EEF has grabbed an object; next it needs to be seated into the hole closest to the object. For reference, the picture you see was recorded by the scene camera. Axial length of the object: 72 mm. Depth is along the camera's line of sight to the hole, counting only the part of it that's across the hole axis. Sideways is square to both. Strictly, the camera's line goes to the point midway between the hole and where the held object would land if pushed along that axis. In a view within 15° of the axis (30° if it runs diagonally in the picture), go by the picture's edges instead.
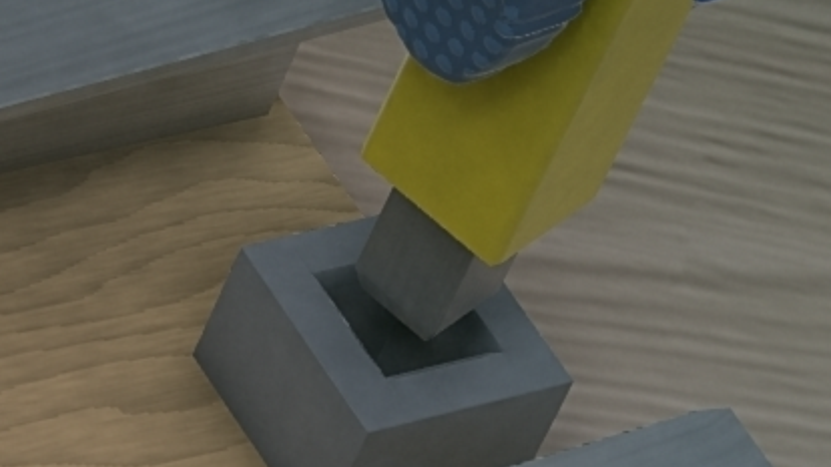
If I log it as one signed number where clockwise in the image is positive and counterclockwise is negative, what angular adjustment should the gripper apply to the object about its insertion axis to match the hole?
19°

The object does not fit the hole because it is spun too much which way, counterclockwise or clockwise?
counterclockwise
